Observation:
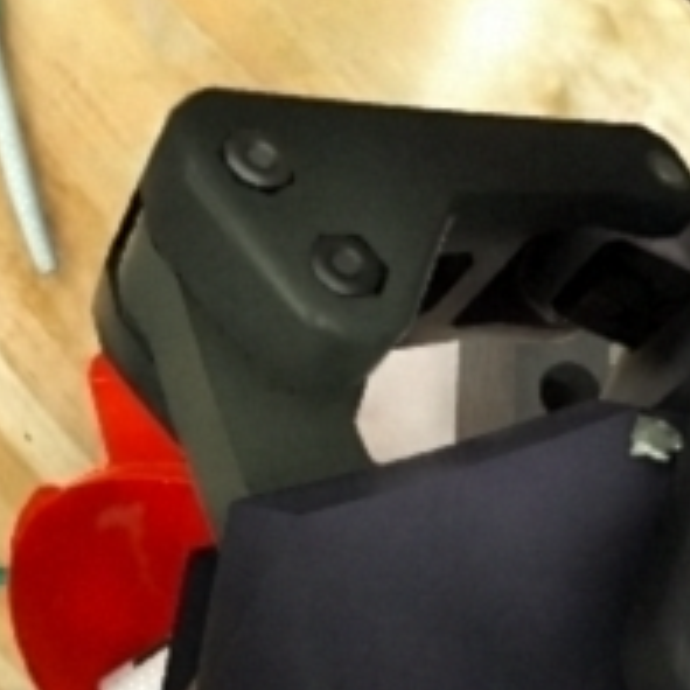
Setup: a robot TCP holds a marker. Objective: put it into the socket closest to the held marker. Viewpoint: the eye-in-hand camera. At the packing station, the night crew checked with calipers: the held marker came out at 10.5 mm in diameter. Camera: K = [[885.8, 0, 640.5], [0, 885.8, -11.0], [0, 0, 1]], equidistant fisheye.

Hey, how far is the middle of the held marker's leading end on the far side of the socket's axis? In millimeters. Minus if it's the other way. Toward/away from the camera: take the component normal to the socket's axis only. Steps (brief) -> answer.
Leading end at (612,363), socket at (570,394)
Gap along the axis ≈ 18.9 mm
Pushed straight in, it lands at (574,383)
Its miss has a component of 7.7 px away from the camera
Scale that way ≈ 3.85 px/mm
Offset = 7.7 / 3.85 = 2.0 mm
=> 2.0
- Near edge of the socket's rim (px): (543,407)
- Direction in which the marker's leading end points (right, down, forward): [-0.48, 0.61, 0.63]
